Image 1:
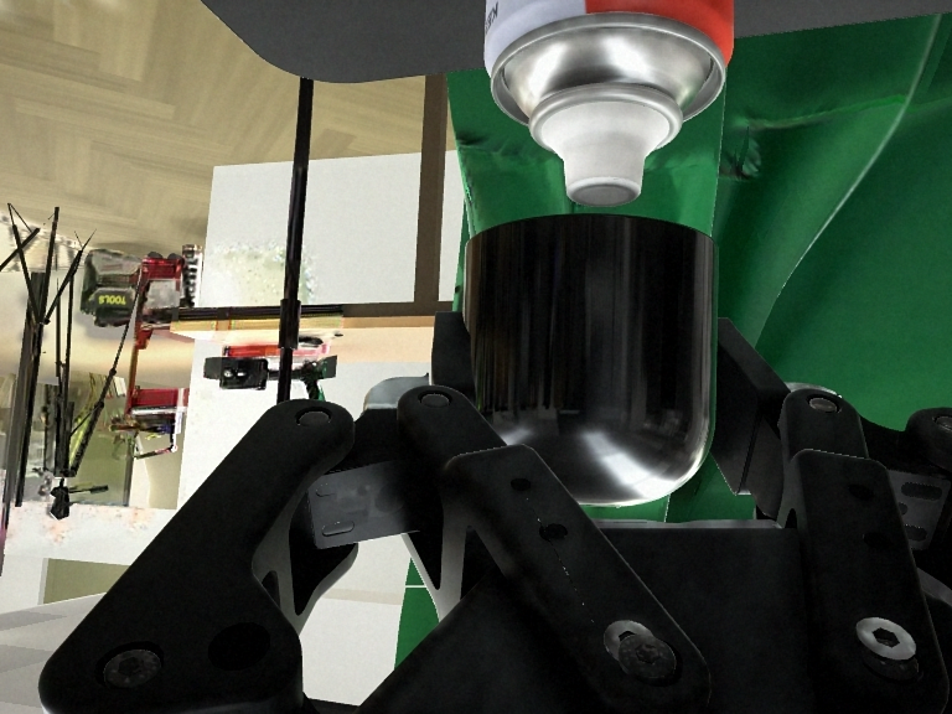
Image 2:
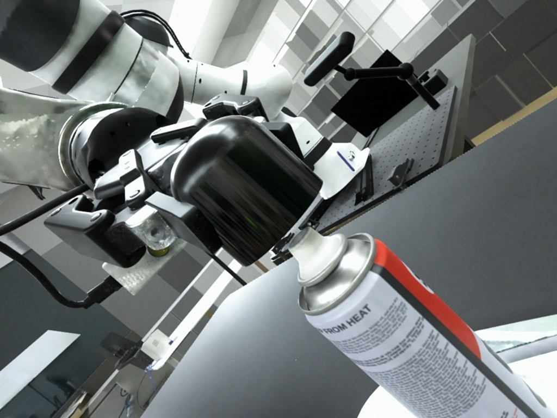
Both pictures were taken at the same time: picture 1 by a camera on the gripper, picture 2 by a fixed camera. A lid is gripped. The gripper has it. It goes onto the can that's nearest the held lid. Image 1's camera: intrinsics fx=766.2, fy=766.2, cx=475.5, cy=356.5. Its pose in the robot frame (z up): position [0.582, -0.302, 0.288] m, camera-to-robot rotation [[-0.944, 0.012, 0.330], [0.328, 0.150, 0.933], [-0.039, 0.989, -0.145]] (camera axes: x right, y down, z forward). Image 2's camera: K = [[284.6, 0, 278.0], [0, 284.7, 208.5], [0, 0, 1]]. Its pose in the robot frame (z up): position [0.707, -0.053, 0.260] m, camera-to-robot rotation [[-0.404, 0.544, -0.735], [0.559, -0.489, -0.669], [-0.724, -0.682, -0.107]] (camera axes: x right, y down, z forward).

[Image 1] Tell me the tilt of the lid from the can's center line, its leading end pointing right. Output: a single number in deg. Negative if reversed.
0
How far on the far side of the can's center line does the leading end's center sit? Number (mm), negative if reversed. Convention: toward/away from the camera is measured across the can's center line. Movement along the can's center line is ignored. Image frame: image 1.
4
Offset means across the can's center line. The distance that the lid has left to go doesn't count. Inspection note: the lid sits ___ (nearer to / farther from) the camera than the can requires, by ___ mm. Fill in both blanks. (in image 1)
Farther from, 4 mm
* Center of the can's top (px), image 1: (603, 196)
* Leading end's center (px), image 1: (588, 254)
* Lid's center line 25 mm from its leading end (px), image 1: (585, 369)
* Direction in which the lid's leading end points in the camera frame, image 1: [0.05, -0.99, 0.15]
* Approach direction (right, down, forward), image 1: [0.04, -0.99, 0.15]
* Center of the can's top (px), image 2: (298, 237)
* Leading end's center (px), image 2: (282, 222)
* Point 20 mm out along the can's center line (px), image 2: (268, 209)
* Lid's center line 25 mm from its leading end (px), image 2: (242, 185)
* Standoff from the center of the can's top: 12 mm
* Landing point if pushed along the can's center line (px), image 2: (299, 239)
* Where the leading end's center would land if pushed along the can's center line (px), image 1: (589, 202)
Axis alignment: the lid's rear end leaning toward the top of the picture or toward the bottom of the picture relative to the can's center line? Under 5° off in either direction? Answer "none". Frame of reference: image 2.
none
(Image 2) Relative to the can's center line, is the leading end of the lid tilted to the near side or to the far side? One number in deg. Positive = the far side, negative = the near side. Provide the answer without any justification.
0
